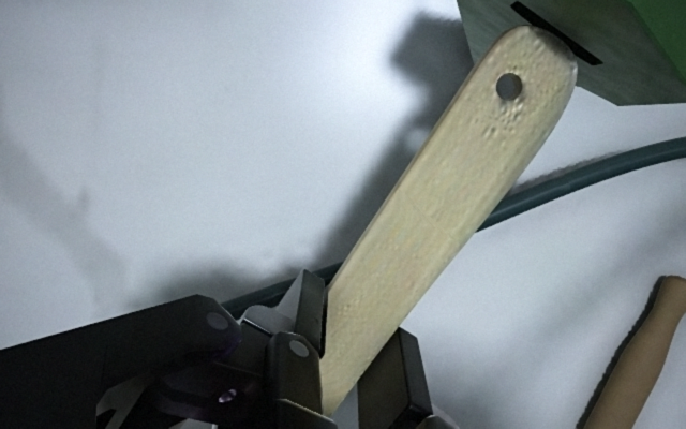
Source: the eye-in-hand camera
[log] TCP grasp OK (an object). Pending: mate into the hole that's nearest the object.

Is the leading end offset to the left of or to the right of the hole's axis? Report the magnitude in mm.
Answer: Right, 0.2 mm
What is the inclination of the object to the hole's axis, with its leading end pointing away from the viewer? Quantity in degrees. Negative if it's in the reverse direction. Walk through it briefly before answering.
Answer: If it were straight, the object would be seen about 73° from end-on
It's seen about 72° from end-on
Its back end leans 73 - 72 = 1° toward the viewer, so its leading end points away from the viewer
Answer: +1
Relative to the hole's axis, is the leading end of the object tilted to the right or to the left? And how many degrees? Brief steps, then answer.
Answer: Leading end at (554, 37)
50 mm back along its center line: (448, 190)
If it were straight, that would be at (447, 190)
The difference has a component of 0.7 px to the right
At about 3.56 px/mm, that's 0.7 / 3.56 = 0.2 mm
Its back end leans asin(0.2 / 50) = 0° that way
Answer: 0°
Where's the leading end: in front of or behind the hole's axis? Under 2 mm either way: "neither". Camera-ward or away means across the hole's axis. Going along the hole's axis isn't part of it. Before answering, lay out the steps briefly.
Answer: Leading end at (554, 37), hole at (555, 34)
Gap along the axis ≈ 2.2 mm
Pushed straight in, it lands at (559, 30)
Its miss has a component of 5.5 px toward the viewer
Scale that way ≈ 1.23 px/mm
Offset = 5.5 / 1.23 = 4.5 mm
Answer: In front
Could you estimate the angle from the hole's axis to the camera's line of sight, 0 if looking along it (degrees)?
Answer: 73°
